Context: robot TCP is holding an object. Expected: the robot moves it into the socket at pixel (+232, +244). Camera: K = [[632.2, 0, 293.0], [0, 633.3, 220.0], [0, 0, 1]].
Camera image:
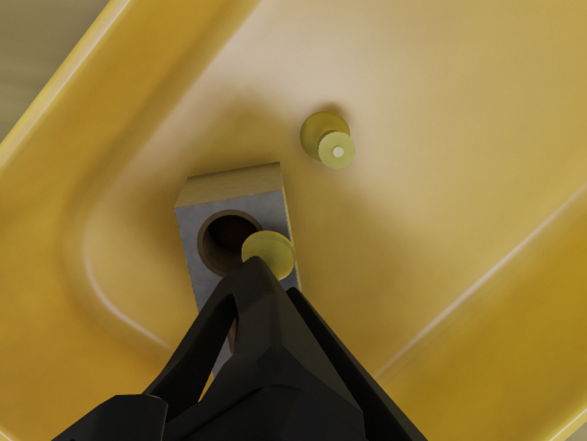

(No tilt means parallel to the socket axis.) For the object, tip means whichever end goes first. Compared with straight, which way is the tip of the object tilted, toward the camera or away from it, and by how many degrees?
Toward the camera, 20°
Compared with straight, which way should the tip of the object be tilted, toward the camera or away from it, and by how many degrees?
Away from the camera, 20°
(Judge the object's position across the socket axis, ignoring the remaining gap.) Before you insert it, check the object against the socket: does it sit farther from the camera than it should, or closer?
Closer
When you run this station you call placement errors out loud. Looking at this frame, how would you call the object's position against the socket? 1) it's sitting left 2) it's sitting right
2
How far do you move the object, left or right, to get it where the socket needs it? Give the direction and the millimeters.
11.0 mm left
